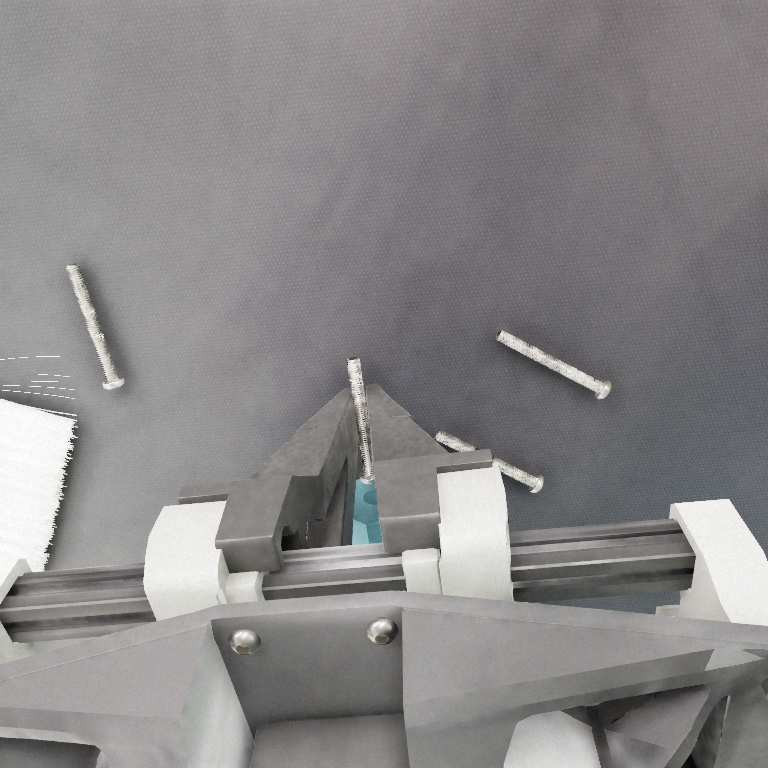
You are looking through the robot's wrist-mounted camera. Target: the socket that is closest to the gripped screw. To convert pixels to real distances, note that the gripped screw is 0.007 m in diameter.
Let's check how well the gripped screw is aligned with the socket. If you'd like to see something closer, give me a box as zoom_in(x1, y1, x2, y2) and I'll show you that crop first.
zoom_in(320, 380, 470, 530)
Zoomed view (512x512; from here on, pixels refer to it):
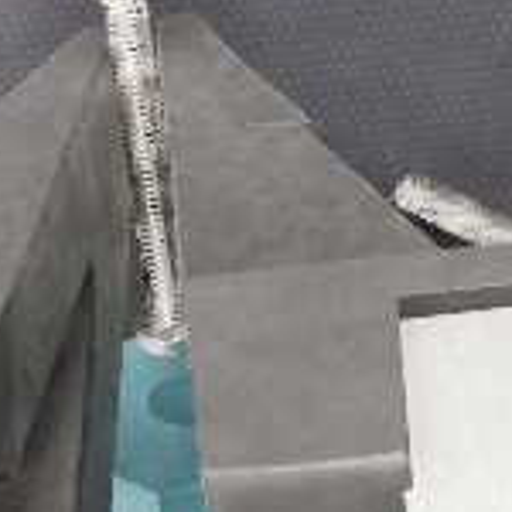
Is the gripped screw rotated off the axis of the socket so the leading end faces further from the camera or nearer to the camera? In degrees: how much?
Further, 3°
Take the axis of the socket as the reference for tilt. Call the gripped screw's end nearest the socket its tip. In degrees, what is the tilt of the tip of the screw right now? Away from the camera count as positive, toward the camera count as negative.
+3°
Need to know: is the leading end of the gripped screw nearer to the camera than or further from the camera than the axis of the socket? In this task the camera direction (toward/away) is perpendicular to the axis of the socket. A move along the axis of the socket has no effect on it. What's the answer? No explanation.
Further
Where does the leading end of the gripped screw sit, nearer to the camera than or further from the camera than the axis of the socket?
Further
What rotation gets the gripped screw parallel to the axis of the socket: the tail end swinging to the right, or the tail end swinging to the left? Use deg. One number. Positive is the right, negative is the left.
0
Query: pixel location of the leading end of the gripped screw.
(175, 344)
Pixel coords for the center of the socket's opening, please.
(199, 396)
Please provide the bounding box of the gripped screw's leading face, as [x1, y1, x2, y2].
[138, 324, 212, 365]
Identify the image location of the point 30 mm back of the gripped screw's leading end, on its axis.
(132, 57)
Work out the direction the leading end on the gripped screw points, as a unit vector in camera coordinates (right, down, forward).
[0.12, 0.90, 0.41]
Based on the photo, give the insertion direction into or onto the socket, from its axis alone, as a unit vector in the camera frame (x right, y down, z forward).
[0.13, 0.92, 0.36]
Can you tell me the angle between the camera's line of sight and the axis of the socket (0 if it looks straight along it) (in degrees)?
59°
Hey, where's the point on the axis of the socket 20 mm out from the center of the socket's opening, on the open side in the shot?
(170, 206)
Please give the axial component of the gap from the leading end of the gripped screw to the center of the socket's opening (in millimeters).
5.0 mm
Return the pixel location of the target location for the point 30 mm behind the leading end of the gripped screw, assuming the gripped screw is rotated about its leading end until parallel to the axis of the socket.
(129, 50)
